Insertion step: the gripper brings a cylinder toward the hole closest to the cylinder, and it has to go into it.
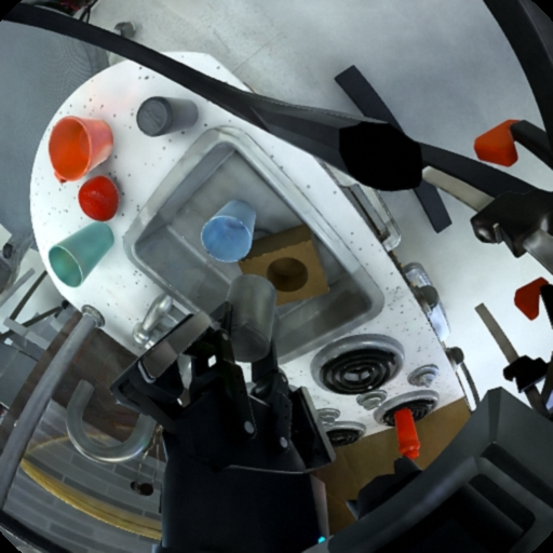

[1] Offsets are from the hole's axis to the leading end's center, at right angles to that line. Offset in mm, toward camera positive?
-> 11.4 mm

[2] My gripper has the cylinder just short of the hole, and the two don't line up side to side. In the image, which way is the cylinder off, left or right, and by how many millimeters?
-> Left, 30.8 mm

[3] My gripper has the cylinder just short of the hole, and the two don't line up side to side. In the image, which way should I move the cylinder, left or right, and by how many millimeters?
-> Right, 30.8 mm
